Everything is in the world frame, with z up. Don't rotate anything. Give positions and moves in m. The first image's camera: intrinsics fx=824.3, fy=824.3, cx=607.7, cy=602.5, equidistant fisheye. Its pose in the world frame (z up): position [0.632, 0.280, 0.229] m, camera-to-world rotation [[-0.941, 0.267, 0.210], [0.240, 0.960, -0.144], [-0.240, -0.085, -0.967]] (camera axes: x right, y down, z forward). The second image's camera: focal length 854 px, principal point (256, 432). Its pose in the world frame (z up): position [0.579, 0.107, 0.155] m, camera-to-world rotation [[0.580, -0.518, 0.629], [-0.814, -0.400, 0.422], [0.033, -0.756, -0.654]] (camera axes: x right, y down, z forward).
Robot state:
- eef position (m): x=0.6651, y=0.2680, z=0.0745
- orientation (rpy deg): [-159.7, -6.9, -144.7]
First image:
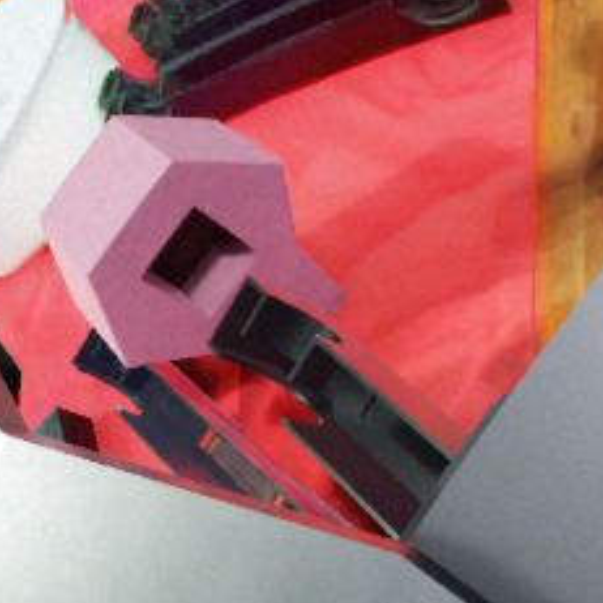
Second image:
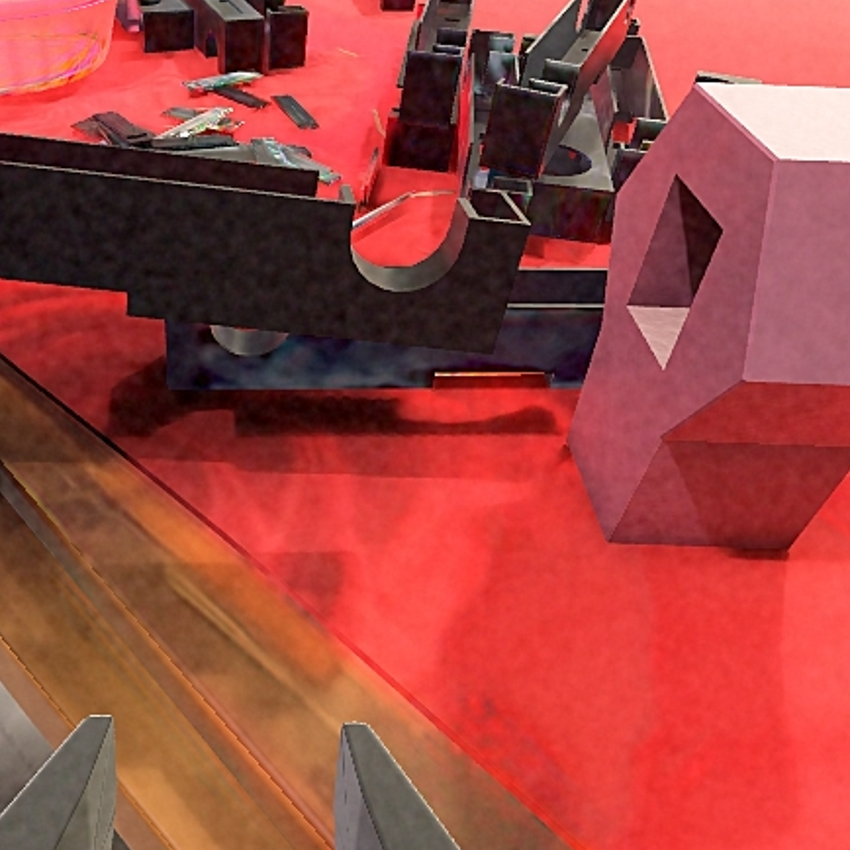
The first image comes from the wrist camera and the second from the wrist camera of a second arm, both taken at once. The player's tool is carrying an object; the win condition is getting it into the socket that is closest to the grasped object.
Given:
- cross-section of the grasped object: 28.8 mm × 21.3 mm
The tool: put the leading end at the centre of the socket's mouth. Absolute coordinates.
x=0.6845, y=0.2378, z=0.0767
